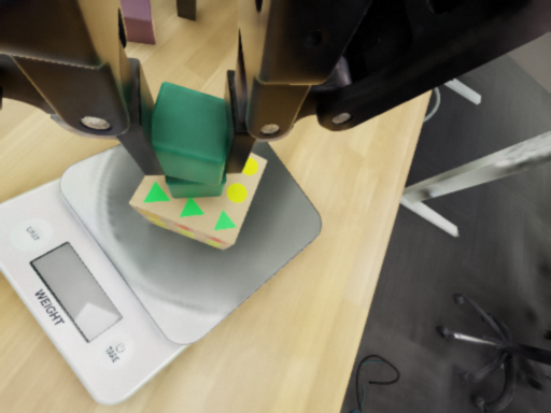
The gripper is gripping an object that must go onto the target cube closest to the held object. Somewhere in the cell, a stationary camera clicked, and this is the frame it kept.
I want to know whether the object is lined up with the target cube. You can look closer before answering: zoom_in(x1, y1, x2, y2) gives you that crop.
zoom_in(140, 70, 270, 200)
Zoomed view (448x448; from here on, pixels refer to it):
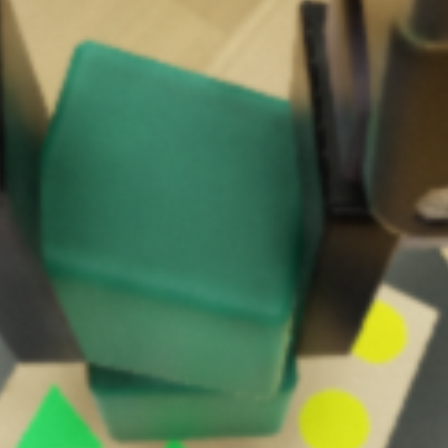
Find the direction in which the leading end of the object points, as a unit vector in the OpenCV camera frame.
[-0.28, 0.24, 0.93]
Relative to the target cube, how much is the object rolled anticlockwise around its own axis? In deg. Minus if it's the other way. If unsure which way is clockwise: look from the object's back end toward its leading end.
-16
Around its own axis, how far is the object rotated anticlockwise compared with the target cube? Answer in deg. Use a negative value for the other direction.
-16
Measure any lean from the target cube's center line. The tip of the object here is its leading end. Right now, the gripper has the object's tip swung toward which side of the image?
Right
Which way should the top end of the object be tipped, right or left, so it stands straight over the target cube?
It should be tipped right.
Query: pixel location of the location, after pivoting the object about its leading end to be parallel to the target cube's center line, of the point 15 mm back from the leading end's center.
(191, 231)
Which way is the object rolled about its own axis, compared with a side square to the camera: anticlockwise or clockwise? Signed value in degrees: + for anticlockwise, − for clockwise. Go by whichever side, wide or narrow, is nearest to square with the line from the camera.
-17
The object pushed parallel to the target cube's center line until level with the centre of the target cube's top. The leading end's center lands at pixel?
(192, 293)
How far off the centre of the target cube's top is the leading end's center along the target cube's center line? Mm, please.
0.5 mm
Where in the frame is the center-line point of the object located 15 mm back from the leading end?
(186, 230)
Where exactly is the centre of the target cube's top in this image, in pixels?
(191, 293)
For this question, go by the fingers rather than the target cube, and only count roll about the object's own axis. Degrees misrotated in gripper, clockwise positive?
+16°
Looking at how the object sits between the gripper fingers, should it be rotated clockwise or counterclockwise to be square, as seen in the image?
Counterclockwise
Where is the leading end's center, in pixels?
(192, 291)
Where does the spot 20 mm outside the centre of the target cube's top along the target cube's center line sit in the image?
(190, 210)
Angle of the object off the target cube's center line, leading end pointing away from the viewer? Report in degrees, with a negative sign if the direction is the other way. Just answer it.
0
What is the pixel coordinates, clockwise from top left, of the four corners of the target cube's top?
(79, 199), (283, 209), (300, 384), (87, 389)
